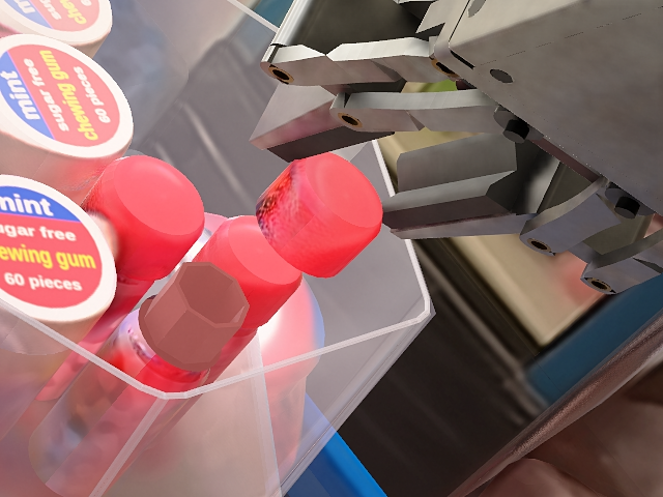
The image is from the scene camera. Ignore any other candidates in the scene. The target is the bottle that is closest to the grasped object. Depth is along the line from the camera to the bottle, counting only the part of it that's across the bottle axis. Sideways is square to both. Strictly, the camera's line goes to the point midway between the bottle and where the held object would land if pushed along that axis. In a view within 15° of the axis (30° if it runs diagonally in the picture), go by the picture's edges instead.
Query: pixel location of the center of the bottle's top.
(212, 294)
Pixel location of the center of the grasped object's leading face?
(299, 234)
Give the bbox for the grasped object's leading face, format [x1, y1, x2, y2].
[254, 191, 343, 278]
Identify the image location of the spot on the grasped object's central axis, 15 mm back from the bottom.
(334, 199)
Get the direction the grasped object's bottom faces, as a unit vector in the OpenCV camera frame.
[-0.60, 0.60, 0.53]
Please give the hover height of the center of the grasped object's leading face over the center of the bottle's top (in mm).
32 mm
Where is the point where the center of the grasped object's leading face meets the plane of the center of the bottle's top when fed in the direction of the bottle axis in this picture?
(237, 305)
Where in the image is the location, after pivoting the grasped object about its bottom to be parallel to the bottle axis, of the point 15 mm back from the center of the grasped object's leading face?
(330, 199)
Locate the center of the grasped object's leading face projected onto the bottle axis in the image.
(273, 221)
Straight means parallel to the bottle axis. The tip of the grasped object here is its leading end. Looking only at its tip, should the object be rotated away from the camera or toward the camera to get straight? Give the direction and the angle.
Away from the camera, 4°
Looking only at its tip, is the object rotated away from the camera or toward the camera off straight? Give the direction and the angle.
Toward the camera, 4°
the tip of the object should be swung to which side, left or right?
right
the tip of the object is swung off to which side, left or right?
left
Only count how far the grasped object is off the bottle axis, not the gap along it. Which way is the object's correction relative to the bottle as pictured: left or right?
Left
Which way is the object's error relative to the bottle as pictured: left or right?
Right
